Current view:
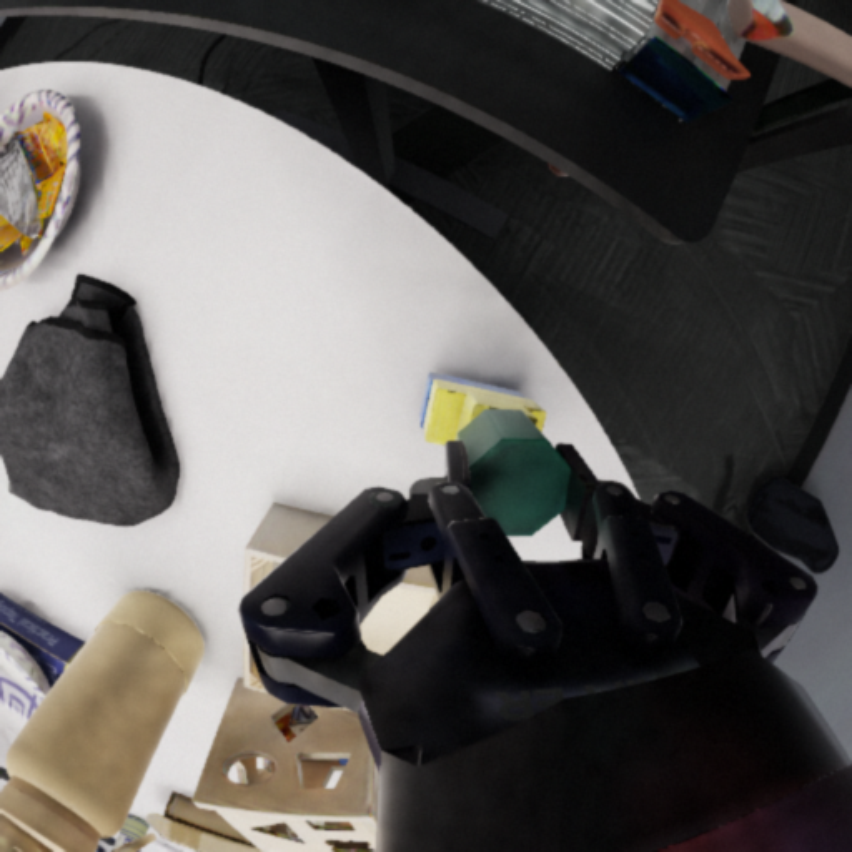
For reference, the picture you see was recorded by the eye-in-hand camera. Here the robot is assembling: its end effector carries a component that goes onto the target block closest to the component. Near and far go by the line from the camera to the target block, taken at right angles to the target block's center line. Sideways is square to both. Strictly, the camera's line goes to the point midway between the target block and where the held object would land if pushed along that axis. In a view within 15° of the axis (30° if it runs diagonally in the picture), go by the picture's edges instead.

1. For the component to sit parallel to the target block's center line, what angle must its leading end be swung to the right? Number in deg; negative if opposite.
-1
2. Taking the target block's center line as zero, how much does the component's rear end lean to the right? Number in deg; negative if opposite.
-1
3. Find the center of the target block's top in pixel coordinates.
[498, 442]
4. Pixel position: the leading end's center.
[498, 451]
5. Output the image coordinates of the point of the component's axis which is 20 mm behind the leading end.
[507, 468]
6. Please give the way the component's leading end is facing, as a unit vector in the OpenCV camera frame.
[-0.01, -0.28, 0.96]
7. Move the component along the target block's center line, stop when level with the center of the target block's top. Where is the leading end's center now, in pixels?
[494, 443]
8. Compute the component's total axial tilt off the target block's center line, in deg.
1
